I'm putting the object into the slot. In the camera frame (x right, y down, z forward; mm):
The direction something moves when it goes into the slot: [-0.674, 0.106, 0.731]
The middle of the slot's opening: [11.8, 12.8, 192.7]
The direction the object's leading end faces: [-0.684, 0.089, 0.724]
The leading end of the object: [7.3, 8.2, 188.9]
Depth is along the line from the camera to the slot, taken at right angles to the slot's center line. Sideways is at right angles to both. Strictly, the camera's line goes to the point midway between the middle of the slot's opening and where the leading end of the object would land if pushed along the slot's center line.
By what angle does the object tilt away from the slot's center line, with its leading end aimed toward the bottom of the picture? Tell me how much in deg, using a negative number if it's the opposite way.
-1

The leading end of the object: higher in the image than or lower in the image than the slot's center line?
higher

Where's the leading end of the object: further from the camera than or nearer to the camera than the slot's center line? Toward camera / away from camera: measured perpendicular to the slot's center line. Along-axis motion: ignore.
nearer

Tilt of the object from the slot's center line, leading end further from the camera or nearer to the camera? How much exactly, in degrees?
1 degree nearer
